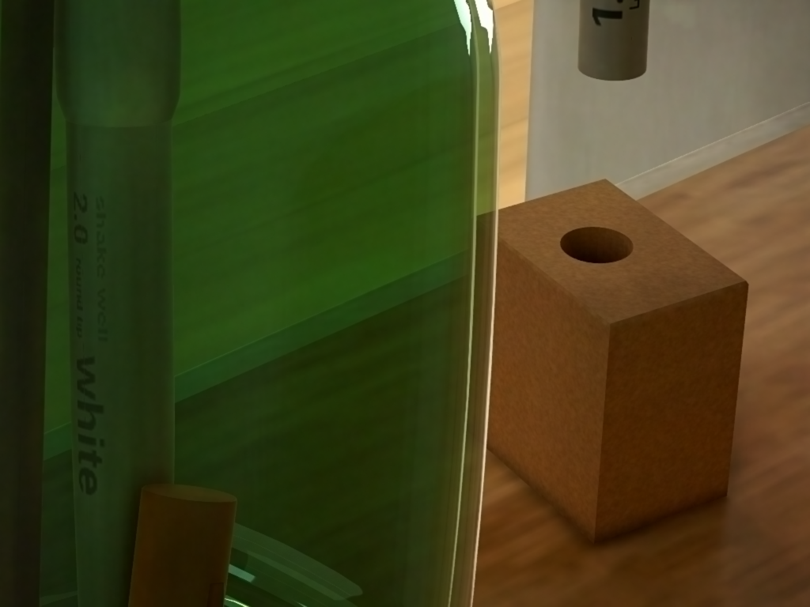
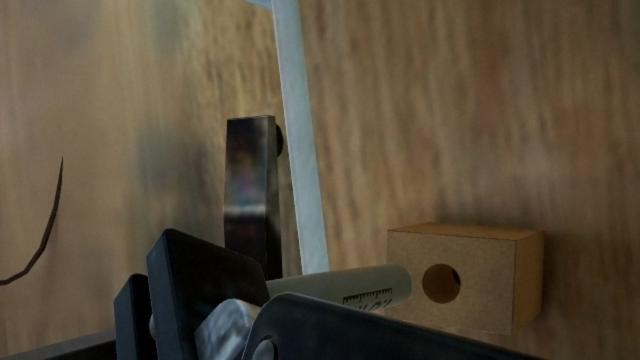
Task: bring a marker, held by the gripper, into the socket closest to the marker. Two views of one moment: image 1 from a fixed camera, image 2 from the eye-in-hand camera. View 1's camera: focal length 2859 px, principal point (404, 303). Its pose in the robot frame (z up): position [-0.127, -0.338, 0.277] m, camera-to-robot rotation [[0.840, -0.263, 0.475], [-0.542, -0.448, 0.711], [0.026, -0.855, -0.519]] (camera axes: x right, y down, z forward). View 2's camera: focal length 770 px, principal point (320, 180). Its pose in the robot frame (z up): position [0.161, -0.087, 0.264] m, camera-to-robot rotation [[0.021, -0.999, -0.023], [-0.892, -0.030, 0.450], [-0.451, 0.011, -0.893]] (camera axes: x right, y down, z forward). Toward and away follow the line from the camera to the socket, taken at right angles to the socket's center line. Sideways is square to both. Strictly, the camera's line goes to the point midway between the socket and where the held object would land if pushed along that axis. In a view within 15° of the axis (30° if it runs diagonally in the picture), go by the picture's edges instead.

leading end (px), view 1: (611, 68)
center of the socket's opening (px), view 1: (596, 244)
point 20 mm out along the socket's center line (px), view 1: (604, 137)
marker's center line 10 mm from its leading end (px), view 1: (614, 10)
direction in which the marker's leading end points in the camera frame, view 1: [-0.01, 0.90, 0.43]
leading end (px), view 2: (393, 284)
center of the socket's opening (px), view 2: (441, 283)
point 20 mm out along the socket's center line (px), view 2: (418, 293)
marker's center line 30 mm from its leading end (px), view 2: (335, 294)
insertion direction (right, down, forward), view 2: [0.45, -0.01, 0.89]
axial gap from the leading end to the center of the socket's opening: 29.8 mm
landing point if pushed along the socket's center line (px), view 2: (429, 270)
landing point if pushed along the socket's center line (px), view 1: (600, 229)
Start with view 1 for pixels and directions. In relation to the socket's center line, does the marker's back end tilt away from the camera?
yes
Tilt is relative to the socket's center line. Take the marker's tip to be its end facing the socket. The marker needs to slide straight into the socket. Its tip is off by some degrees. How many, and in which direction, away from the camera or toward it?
5.5 degrees, toward the camera.
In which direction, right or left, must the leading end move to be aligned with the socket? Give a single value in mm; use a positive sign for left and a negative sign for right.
0.4
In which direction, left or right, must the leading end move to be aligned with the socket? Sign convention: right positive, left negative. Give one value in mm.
-0.4
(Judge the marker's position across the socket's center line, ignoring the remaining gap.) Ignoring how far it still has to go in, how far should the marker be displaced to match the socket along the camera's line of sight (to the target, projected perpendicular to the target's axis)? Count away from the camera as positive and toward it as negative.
-5.1 mm
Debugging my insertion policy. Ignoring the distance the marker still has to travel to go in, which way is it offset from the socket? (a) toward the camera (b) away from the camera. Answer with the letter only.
b
